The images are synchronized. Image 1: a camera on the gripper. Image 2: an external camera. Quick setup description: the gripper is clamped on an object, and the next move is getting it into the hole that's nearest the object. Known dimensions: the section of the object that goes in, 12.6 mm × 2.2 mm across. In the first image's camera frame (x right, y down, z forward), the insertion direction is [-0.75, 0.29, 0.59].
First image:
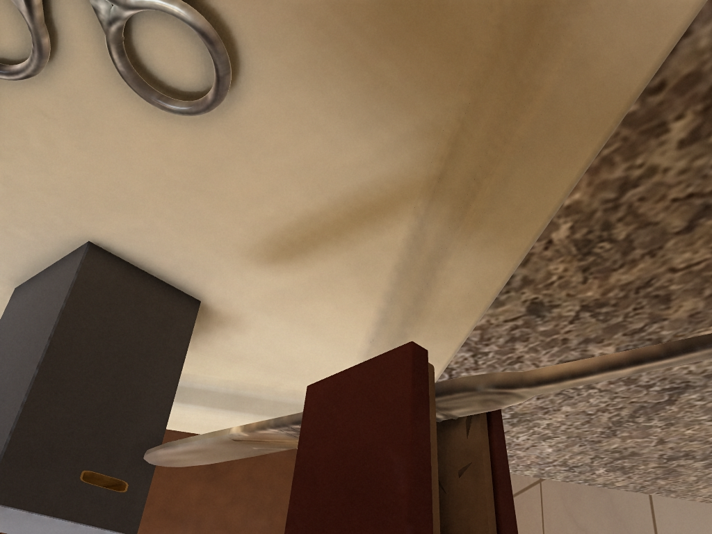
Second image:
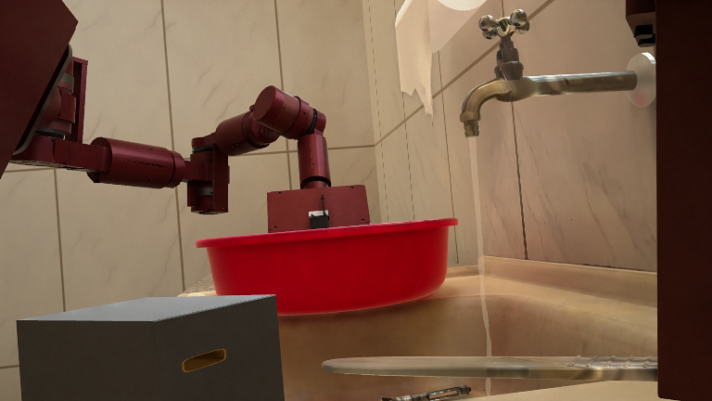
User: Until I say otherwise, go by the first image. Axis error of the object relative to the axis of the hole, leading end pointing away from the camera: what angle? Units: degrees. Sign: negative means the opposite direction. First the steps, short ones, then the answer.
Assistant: Leading end at (152, 461)
50 mm back along its center line: (280, 435)
If it were straight, that would be at (291, 435)
The difference has a component of 10.7 px closer to the camera
At about 3.7 px/mm, that's 10.7 / 3.7 = 2.9 mm
Its tail end leans asin(2.9 / 50) = 3° that way, so its leading end points farther from the camera
=> 3

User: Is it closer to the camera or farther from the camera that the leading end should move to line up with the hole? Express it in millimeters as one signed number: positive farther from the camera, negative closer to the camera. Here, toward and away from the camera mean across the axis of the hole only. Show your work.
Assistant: The first image: leading end at (152, 461), hole at (104, 481)
The second image: leading end at (323, 364), hole at (205, 360)
Let g be the gap along the axis, d the offset away from the first image's camera, and s the offset downward in the first image
s ≈ -3.1 mm
In the first image it looks 11.0 mm out along the axis: 0.47 g + 0.88 d + 0.01 s = 11.0
In the second image it looks 26.2 mm out along the axis: 0.7 g - 0.56 d - 0.44 s = 26.2
Solving: g = 31.9 mm, d = -4.5 mm
=> 4.5

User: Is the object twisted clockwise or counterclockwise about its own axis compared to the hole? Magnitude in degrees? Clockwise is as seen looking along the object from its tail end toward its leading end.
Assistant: clockwise, 1 degree

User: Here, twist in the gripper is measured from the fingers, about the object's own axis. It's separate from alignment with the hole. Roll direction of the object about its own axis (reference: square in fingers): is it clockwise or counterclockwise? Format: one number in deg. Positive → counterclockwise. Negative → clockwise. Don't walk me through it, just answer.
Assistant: 0

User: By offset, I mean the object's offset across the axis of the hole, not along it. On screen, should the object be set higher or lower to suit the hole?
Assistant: lower

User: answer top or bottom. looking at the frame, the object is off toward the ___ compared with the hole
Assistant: top

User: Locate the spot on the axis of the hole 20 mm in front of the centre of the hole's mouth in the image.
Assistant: (143, 475)

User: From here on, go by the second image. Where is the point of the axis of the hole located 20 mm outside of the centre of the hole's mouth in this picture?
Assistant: (267, 363)

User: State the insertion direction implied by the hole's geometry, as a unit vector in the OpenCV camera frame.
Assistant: [-0.84, 0.09, 0.54]

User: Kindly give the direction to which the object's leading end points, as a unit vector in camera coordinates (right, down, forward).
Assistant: [-0.87, 0.11, 0.49]

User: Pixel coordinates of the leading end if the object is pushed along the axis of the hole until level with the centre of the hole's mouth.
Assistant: (220, 359)

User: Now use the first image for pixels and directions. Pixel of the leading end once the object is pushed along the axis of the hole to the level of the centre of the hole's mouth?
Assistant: (88, 472)

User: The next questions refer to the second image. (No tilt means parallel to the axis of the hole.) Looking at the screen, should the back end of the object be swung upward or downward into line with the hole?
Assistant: downward

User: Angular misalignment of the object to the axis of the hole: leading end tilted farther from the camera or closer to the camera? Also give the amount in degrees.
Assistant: closer, 3 degrees

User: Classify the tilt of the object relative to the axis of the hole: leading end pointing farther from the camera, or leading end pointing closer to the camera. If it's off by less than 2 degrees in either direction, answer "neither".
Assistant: closer
